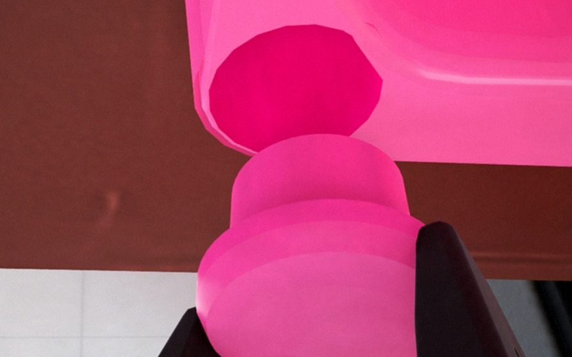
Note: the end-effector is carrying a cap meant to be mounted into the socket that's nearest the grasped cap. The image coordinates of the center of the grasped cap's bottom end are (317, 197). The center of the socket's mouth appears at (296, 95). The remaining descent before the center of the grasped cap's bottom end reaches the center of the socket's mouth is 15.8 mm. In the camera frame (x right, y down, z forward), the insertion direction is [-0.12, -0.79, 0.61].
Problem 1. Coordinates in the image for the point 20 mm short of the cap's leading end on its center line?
(326, 327)
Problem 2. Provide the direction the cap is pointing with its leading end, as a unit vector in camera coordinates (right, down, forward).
[-0.01, -0.76, 0.65]
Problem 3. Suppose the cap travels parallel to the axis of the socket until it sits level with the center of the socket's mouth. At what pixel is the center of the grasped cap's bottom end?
(300, 111)
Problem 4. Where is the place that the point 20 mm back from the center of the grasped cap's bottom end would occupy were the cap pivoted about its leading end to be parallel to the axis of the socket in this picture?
(345, 331)
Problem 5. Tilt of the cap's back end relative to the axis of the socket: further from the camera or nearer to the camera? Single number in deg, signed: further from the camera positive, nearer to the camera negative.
-4
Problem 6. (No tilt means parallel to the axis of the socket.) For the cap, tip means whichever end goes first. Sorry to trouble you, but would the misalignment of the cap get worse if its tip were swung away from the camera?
Yes
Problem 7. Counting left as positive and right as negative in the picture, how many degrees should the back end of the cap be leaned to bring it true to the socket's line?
-5°
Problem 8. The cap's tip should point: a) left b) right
a
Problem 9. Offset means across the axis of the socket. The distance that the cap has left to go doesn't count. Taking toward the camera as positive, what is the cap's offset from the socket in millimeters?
-3.2 mm
